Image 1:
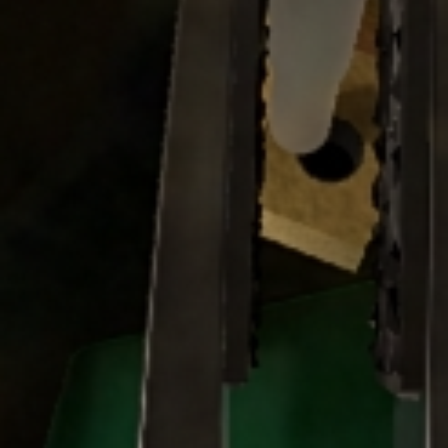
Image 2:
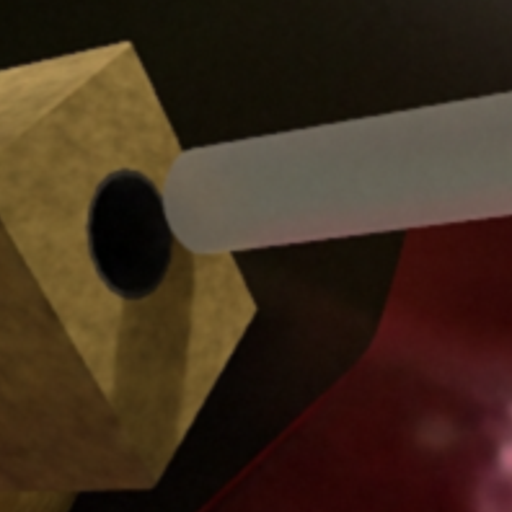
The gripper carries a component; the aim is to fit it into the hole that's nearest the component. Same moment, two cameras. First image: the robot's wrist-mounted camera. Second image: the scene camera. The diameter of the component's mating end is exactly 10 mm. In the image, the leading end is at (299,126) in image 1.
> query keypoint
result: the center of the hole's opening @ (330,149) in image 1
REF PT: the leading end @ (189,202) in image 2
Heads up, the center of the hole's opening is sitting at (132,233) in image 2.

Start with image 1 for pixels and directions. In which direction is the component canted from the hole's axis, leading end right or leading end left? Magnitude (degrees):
0°

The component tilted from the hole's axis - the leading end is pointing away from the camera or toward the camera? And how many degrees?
0°

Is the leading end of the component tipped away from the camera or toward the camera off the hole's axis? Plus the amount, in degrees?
0°

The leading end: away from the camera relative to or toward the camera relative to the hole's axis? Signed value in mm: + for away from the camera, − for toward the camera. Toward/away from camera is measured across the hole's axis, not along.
2.4

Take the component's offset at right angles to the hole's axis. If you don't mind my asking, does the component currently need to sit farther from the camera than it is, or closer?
closer
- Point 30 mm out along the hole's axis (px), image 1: (342,96)
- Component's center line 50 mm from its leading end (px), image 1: (314,19)
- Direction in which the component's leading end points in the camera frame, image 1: [-0.12, 0.30, 0.95]
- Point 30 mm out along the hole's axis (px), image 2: (448,188)
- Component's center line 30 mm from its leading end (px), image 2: (493,155)
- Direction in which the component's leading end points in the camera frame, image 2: [-0.92, 0.16, 0.35]
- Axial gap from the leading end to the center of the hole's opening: 2.3 mm
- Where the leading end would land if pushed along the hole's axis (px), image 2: (169,205)
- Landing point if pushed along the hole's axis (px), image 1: (298,130)
